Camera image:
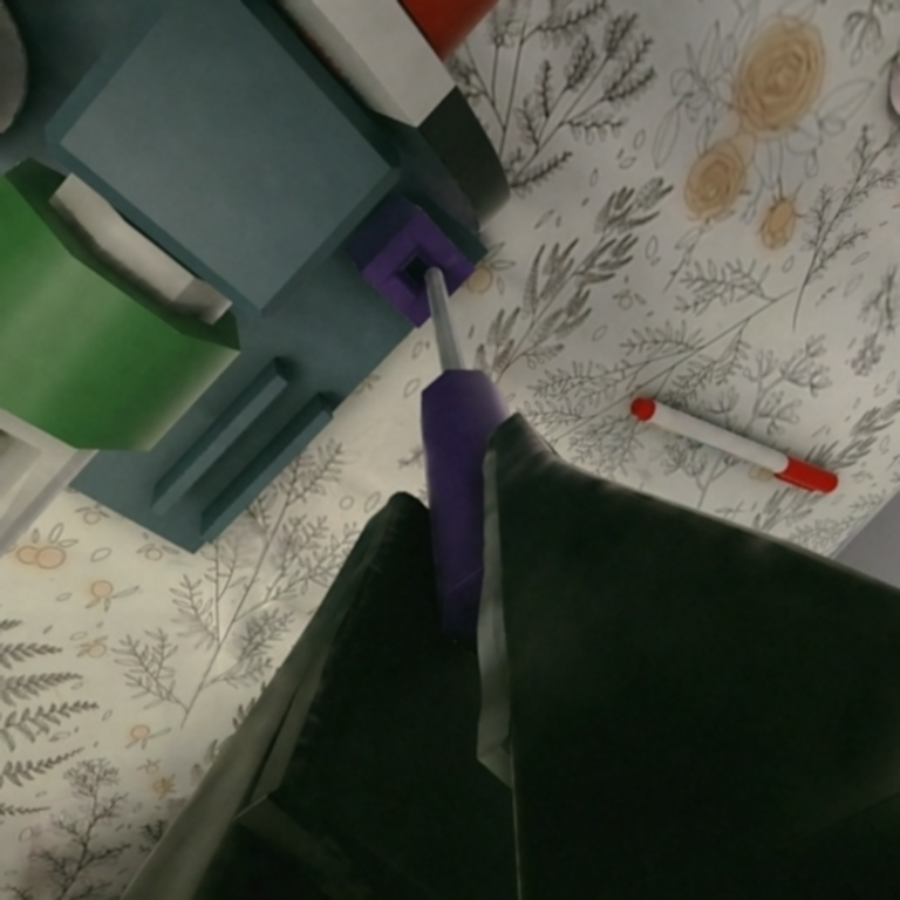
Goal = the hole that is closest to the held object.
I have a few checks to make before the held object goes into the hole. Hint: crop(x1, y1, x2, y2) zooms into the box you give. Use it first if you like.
crop(380, 190, 500, 310)
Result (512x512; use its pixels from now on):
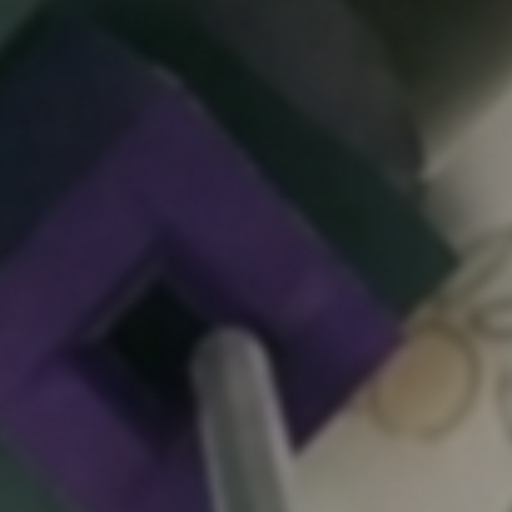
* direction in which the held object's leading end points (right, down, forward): [-0.09, -0.53, 0.84]
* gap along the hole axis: 1.8 mm
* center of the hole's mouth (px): [169, 347]
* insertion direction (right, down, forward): [-0.27, -0.47, 0.84]

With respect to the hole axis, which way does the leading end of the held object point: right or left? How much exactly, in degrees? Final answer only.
right, 11 deg
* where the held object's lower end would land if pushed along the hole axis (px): [220, 349]

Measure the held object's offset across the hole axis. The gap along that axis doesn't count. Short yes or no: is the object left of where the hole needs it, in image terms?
No

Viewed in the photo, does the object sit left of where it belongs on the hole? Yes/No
No
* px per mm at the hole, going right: 13.5
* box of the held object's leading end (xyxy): [193, 322, 260, 388]
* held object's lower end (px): [227, 355]
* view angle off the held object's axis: 18 deg
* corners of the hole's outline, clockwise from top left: [171, 234], [276, 344], [167, 456], [61, 350]
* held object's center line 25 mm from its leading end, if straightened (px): [324, 450]

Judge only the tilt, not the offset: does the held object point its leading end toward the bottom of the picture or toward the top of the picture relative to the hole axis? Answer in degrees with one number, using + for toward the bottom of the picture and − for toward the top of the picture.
-3

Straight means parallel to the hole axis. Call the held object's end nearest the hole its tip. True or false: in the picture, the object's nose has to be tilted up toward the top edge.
False
